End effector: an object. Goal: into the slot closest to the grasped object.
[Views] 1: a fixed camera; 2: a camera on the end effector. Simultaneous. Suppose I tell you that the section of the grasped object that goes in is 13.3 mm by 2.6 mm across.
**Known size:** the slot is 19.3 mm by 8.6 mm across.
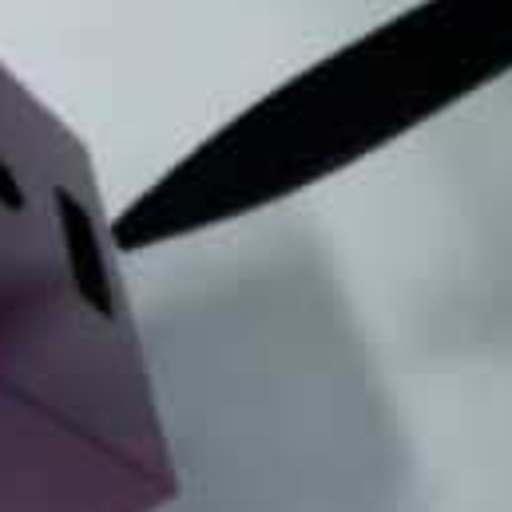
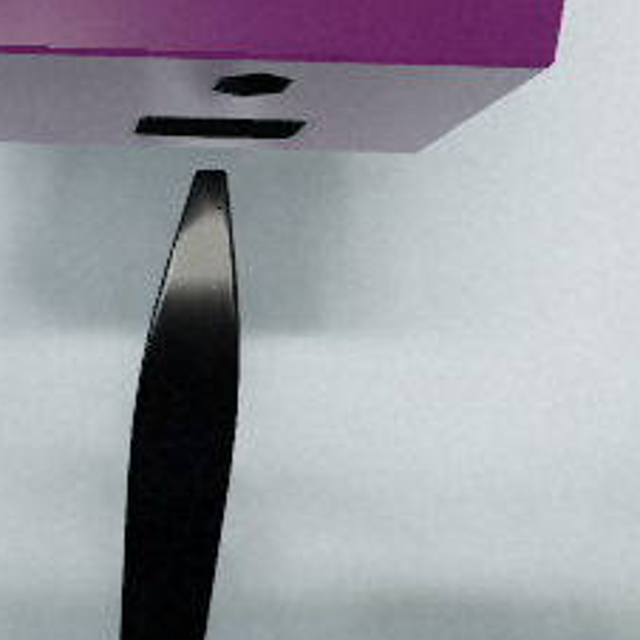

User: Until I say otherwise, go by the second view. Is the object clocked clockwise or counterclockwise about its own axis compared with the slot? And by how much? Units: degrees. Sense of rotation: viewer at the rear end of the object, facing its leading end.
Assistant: Counterclockwise, 8°

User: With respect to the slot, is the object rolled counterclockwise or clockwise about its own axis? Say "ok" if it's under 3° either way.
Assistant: Counterclockwise

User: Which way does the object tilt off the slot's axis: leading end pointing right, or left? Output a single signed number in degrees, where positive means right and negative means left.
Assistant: 1

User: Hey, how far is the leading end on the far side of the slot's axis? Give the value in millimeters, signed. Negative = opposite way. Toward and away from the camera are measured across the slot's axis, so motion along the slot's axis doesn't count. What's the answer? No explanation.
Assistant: 0.4

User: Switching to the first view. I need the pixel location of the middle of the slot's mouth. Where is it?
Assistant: (85, 252)

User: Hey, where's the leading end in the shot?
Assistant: (115, 239)

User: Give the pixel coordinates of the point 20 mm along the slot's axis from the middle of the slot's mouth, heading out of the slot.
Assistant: (220, 171)

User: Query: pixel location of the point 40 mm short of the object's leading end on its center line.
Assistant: (408, 65)

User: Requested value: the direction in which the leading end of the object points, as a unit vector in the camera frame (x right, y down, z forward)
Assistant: [-0.81, 0.45, 0.38]

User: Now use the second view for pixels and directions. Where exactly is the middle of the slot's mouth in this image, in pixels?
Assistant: (218, 128)

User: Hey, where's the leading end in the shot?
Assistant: (210, 171)

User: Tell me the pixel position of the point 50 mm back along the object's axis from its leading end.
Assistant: (170, 596)

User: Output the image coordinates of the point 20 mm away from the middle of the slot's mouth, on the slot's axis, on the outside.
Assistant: (202, 315)

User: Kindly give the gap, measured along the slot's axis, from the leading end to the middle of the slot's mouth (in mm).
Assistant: 4.3 mm

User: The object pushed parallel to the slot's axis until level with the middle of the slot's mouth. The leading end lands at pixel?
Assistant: (214, 129)

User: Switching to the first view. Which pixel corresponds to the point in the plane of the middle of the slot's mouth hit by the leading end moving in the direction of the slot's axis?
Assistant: (87, 256)

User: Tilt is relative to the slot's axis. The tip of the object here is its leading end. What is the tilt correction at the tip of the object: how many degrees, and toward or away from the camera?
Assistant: 2° toward the camera

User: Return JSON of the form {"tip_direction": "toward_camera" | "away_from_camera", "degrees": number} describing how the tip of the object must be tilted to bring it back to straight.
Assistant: {"tip_direction": "toward_camera", "degrees": 2}
